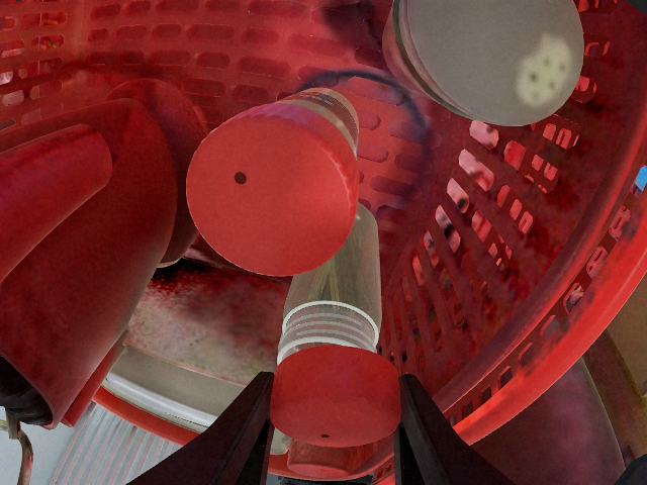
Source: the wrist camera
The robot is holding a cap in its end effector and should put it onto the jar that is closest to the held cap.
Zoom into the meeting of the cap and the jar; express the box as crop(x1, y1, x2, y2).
crop(220, 275, 430, 485)
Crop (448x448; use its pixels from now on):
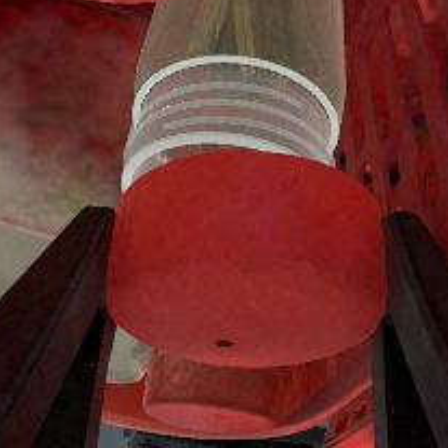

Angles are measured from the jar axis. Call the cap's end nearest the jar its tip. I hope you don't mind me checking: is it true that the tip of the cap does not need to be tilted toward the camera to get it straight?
No

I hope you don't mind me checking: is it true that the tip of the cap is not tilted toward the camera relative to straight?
Yes

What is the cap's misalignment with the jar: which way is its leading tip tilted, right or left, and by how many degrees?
Left, 3.3 degrees

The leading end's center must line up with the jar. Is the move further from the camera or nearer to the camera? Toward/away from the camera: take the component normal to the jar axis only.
Nearer

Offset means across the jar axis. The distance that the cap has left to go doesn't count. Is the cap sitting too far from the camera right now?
Yes

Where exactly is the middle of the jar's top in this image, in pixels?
[224, 202]

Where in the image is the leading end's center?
[248, 231]

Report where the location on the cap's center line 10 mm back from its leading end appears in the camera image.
[246, 284]

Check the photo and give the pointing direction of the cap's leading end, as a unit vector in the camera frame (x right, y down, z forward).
[0.06, -0.52, 0.85]

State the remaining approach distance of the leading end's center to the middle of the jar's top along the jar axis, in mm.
3.9 mm

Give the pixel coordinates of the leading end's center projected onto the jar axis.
[221, 222]

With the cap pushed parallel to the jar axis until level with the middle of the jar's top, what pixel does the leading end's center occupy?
[250, 211]
